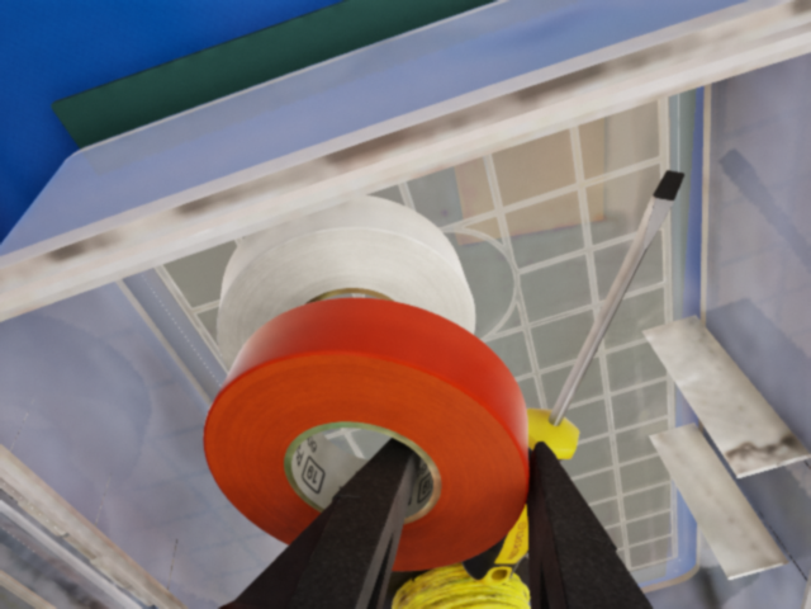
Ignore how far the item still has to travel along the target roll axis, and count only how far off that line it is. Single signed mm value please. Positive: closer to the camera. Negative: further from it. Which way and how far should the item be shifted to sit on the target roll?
1
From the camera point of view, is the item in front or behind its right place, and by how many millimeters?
Behind, 1 mm
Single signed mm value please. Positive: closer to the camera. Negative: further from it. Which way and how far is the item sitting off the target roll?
-1
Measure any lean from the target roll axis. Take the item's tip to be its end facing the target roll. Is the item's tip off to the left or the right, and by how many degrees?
The right, 16°
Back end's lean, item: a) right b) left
b
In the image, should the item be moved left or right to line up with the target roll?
Left
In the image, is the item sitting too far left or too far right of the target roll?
Right
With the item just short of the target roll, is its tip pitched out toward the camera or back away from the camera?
Back away from the camera
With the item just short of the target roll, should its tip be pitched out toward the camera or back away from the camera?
Out toward the camera
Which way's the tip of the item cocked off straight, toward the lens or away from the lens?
Away
